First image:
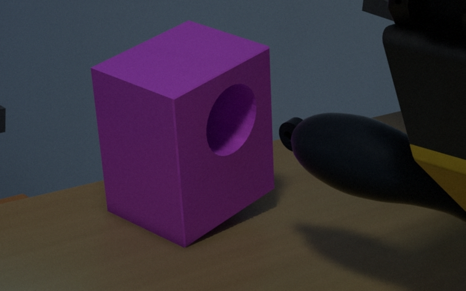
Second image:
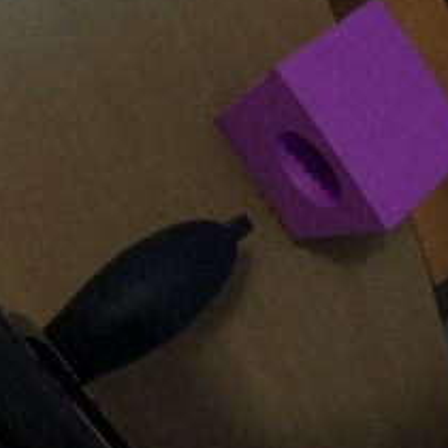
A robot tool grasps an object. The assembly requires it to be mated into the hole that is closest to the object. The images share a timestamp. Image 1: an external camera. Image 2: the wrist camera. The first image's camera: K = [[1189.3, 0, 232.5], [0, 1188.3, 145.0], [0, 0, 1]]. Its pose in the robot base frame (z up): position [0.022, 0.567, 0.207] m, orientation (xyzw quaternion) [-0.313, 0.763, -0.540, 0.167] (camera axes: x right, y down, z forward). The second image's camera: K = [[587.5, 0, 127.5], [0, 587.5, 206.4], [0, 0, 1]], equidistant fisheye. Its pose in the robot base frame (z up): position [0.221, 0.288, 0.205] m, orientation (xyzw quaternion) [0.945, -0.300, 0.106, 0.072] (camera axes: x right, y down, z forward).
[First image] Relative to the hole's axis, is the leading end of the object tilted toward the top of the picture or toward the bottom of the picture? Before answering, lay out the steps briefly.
Leading end at [283, 130]
50 mm back along its center line: [393, 167]
If it were straight, that would be at [394, 172]
The difference has a component of 3.9 px toward the top of the picture
At about 2.87 px/mm, that's 3.9 / 2.87 = 1.4 mm
Its rear end leans asin(1.4 / 50) = 2° that way, so its leading end points toward the bottom of the picture
So: Down
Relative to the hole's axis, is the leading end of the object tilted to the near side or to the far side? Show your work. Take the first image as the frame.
Leading end at [283, 130]
50 mm back along its center line: [393, 167]
If it were straight, that would be at [394, 172]
The difference has a component of 2.5 px to the near side
At about 1.39 px/mm, that's 2.5 / 1.39 = 1.8 mm
Its rear end leans asin(1.8 / 50) = 2° that way, so its leading end points to the far side
So: Far side
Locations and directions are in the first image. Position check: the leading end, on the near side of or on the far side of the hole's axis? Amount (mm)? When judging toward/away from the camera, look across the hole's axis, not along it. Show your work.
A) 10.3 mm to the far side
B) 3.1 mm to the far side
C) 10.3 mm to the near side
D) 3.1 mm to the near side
The first image: leading end at [283, 130], hole at [231, 120]
The second image: leading end at [248, 219], hole at [307, 171]
Let g be the gap along the axis, d the offset away from the first image's camera, and s the offset downward in the first image
s ≈ -3.2 mm
In the first image it looks 19.3 mm out along the axis: 0.8 g + 0.6 d = 19.3
In the second image it looks 0.1 mm across the axis (down is positive): 0.71 d - 0.71 s = 0.1
Solving: g = 26.4 mm, d = -3.1 mm
So: D
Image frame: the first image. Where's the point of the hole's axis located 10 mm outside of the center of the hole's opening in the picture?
[251, 127]
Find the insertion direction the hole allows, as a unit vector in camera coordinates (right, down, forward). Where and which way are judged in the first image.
[-0.75, -0.30, 0.59]
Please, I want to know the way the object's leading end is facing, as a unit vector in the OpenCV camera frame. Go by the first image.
[-0.74, -0.26, 0.62]
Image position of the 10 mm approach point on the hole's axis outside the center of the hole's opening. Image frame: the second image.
[284, 189]
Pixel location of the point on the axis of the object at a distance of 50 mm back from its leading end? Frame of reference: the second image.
[107, 325]
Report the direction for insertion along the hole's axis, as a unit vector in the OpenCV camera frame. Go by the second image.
[0.80, -0.58, 0.16]
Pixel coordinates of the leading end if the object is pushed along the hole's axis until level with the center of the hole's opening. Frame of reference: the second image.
[312, 167]
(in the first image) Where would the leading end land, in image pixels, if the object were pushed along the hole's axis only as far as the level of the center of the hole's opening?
[230, 110]
